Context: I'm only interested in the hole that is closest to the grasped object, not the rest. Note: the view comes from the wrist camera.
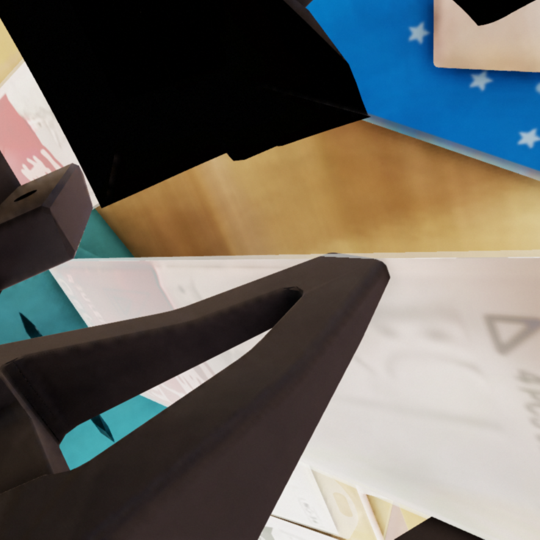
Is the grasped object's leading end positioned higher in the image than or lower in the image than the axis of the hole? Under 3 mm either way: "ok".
higher
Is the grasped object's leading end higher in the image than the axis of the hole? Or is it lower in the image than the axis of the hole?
higher
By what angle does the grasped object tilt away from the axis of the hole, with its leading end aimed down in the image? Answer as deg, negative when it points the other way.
+5
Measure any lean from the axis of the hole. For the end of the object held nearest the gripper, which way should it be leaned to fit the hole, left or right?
left
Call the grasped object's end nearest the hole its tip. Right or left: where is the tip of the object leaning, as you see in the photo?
left
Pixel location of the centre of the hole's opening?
[68, 381]
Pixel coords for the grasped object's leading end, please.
[89, 329]
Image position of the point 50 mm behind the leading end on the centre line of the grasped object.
[137, 341]
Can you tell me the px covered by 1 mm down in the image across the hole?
2.0
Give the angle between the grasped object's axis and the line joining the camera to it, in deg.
23°
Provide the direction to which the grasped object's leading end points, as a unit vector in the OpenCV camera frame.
[-0.62, 0.06, 0.78]
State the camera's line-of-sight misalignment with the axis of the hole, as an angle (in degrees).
22°
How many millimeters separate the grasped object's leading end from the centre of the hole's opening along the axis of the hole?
1.4 mm
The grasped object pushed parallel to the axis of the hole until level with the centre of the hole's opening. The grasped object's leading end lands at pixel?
[88, 328]
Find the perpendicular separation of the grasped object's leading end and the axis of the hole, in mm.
26.4 mm
